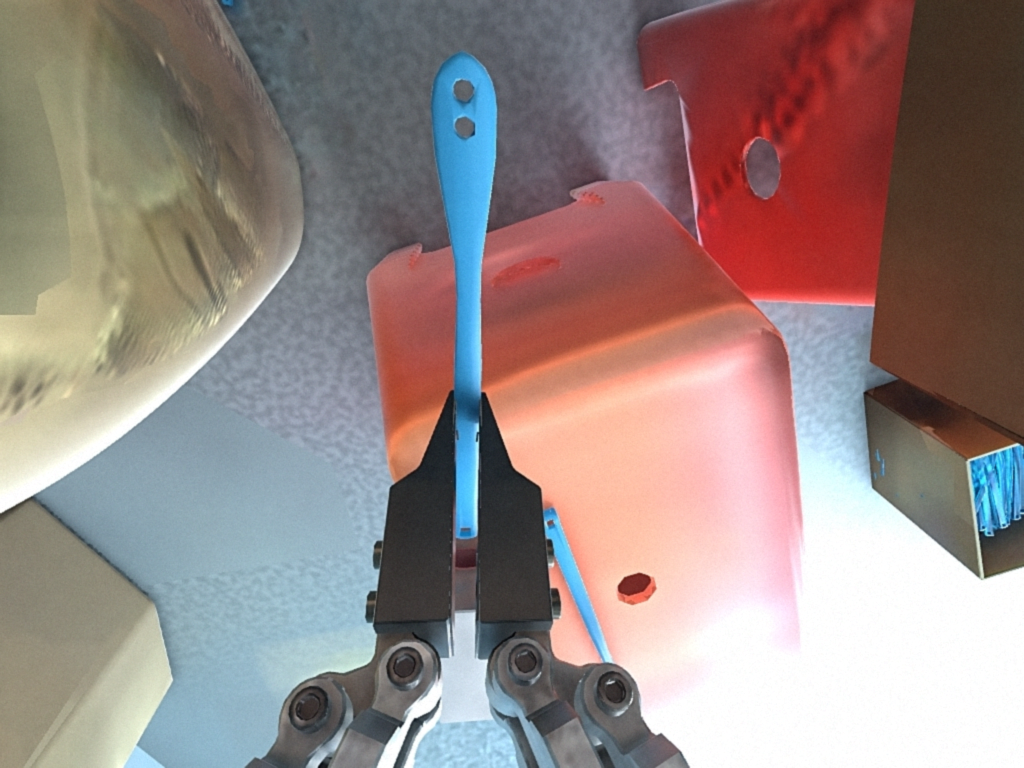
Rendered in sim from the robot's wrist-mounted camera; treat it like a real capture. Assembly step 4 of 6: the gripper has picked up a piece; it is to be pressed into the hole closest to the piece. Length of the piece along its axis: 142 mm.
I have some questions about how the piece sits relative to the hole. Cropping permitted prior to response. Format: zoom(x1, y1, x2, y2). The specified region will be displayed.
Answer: zoom(400, 440, 570, 610)
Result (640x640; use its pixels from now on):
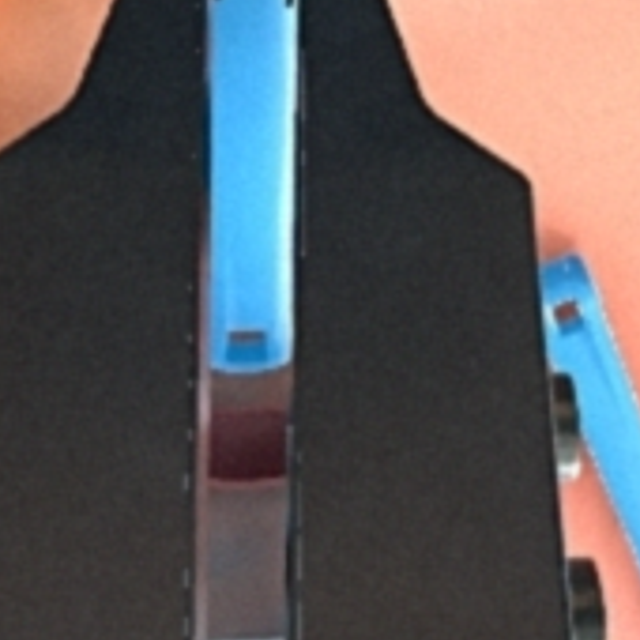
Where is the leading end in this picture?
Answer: (246, 348)
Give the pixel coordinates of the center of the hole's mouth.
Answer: (246, 445)
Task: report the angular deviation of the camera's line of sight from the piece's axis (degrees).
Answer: 31 degrees
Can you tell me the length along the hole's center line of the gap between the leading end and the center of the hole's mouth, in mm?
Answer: 10 mm
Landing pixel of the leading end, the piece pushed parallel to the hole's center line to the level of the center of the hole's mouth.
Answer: (245, 431)
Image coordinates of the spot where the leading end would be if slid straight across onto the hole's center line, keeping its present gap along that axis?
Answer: (246, 361)
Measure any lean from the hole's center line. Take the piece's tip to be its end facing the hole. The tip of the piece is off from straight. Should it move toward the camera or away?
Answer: toward
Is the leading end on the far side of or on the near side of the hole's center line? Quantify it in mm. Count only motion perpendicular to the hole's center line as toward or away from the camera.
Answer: far side, 2 mm
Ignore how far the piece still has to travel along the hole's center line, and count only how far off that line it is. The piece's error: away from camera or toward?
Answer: Away from the camera.
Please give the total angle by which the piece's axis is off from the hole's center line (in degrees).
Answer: 20 degrees
